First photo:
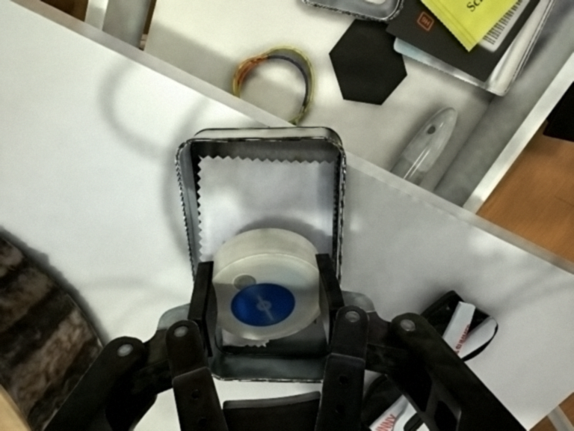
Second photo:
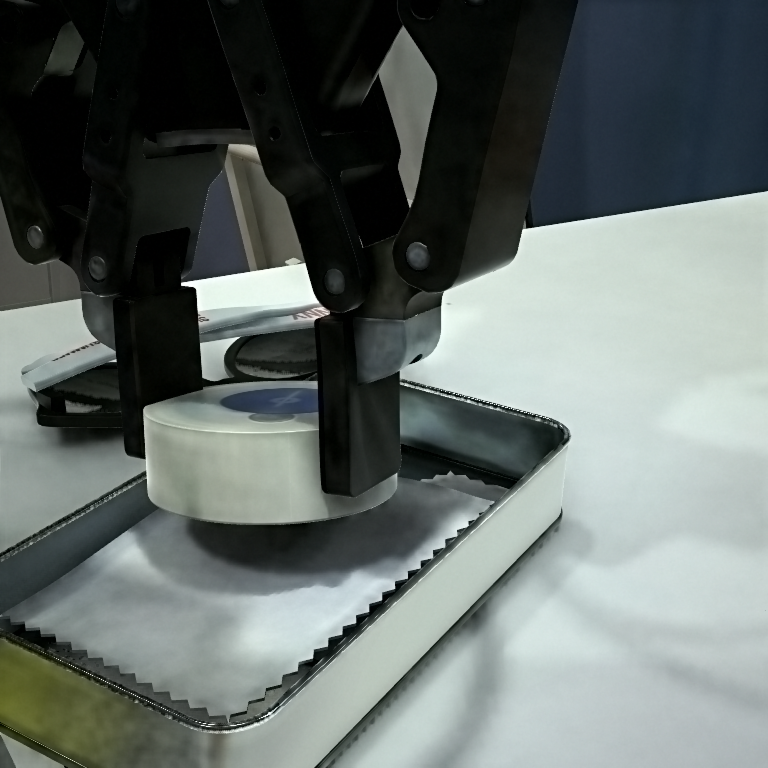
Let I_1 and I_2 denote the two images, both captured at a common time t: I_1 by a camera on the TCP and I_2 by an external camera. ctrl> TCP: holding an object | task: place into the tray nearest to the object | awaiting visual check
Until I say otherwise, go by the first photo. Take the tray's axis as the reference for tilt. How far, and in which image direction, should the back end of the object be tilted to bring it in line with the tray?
11° to the left
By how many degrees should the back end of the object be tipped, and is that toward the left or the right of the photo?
11°, toward the left.
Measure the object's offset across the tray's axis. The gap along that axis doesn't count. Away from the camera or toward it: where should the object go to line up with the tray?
Away from it
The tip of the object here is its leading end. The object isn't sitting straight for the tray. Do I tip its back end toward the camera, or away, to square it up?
Toward
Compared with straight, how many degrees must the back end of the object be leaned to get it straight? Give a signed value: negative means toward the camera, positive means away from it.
-8°
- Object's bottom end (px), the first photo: [266, 271]
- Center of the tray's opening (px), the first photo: [265, 279]
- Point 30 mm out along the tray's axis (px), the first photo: [258, 316]
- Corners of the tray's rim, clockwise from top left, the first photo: [174, 141], [344, 140], [334, 382], [209, 378]
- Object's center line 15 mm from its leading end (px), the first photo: [267, 293]
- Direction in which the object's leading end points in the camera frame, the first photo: [-0.10, -0.55, 0.83]
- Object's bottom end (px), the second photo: [273, 488]
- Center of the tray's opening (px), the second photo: [301, 499]
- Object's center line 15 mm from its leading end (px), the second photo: [271, 424]
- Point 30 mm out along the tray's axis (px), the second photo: [301, 381]
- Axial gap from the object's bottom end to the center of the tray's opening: 6 mm
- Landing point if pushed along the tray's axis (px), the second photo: [273, 513]
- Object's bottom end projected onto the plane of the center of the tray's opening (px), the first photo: [267, 264]
